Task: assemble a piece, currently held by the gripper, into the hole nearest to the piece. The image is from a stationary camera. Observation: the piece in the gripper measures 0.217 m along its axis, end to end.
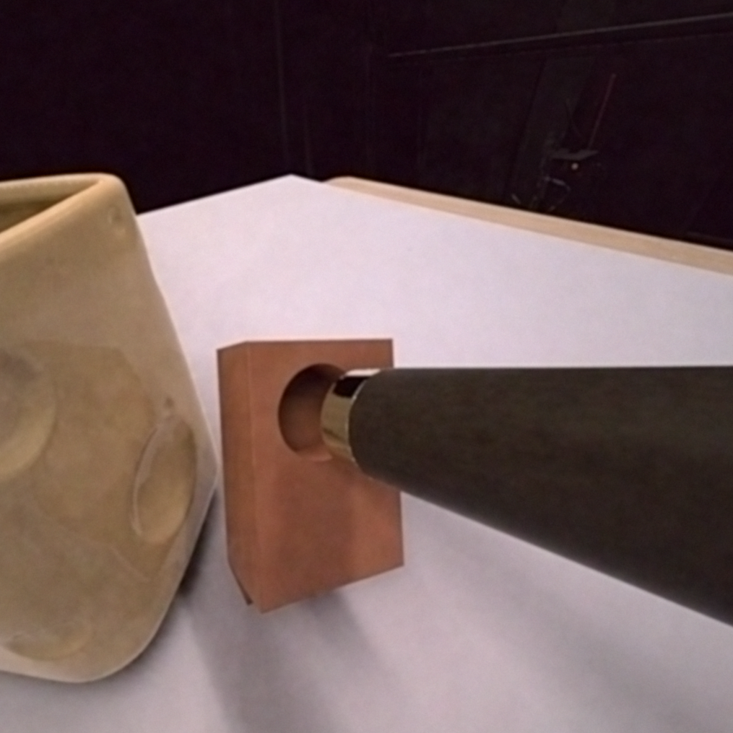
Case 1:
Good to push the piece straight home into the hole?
Yes. It's lined up and straight, so push it straight in.
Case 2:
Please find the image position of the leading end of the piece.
(358, 418)
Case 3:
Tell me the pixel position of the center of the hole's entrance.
(321, 412)
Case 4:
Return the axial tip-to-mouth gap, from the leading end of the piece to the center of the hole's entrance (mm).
13.2 mm
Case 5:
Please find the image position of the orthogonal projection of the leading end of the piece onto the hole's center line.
(358, 417)
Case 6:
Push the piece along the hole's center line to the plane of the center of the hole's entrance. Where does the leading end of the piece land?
(322, 412)
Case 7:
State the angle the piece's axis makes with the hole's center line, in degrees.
1.8°
